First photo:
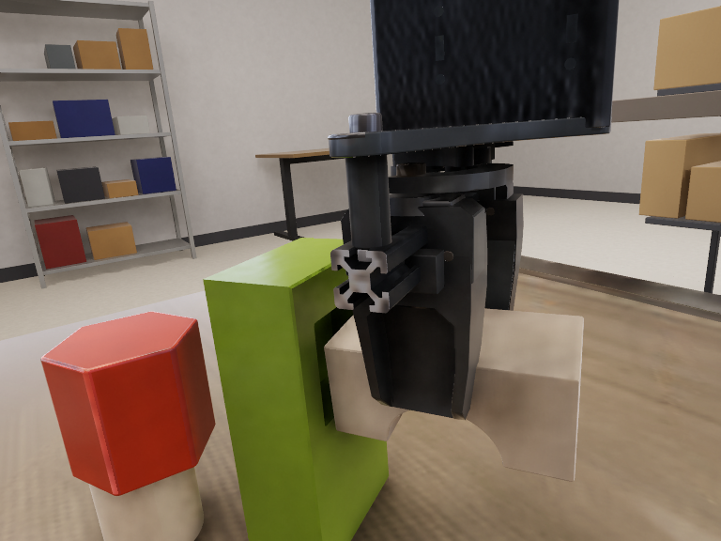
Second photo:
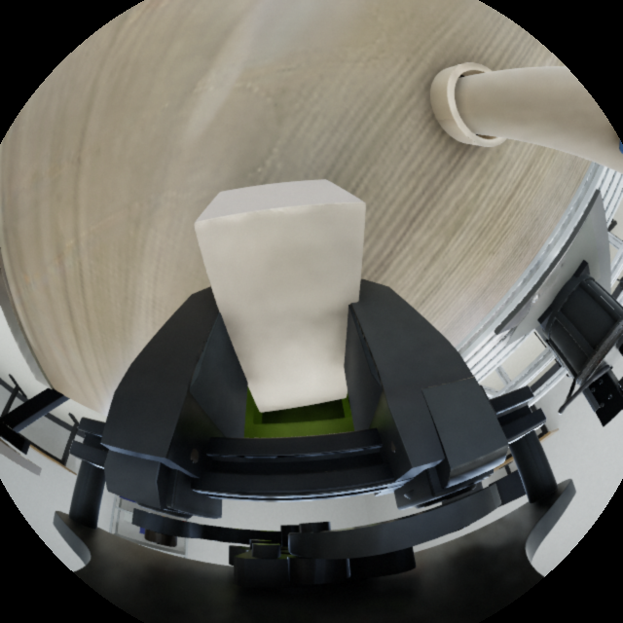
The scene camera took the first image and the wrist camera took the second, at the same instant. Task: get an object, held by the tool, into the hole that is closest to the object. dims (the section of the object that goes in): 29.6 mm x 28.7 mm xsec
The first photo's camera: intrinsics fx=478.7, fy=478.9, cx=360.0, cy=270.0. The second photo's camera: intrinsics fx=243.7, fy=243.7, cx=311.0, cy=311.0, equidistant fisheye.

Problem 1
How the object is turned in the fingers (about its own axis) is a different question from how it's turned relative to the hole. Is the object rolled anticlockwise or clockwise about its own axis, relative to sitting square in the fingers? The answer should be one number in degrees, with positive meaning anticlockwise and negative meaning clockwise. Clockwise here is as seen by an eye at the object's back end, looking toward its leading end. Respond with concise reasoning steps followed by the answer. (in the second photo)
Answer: Across its leading end, its midline runs from (257, 380) to (336, 367)
Square in the fingers, that would run from (257, 376) to (337, 371)
So it's rolled about 7° anticlockwise
Final answer: 7
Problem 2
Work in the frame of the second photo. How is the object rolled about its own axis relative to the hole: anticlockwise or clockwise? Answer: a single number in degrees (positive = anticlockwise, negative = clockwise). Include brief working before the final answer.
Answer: Across its leading end, its midline runs from (257, 380) to (336, 367)
Matched to the hole, that would run from (257, 377) to (337, 370)
So it's rolled about 6° anticlockwise
Final answer: 6
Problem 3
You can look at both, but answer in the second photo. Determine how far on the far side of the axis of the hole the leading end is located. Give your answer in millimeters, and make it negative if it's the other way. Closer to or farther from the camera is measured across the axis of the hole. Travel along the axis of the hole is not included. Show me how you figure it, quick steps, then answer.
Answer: The second photo: leading end at (297, 374), hole at (299, 383)
The first photo: leading end at (351, 361), hole at (346, 351)
Let g be the gap along the axis, d the offset away from the second photo's camera, and s the offset to the right in the second photo
s ≈ -0.4 mm
In the second photo it looks 3.3 mm out along the axis: 0.57 g + 0.82 d = 3.3
In the first photo it looks 1.7 mm out along the axis: 0.9 g + 0.24 d - 0.38 s = 1.7
Solving: g = 0.8 mm, d = 3.5 mm
Final answer: 3.5
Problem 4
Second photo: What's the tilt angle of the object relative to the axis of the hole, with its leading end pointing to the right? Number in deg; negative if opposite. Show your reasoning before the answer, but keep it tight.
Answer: Leading end at (297, 374)
50 mm back along its center line: (281, 245)
If it were straight, that would be at (283, 245)
The difference has a component of 2.0 px to the left
At about 4.22 px/mm, that's 2.0 / 4.22 = 0.5 mm
Its back end leans asin(0.5 / 50) = 1° that way, so its leading end points to the right
Final answer: 1
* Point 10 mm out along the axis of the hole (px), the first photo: (377, 356)
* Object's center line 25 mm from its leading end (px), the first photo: (430, 373)
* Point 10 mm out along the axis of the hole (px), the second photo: (297, 366)
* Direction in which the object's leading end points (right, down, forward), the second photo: [0.04, 0.77, 0.63]
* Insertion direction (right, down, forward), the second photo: [0.03, 0.78, 0.63]
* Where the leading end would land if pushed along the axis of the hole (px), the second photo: (297, 375)
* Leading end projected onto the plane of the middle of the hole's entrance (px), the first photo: (348, 361)
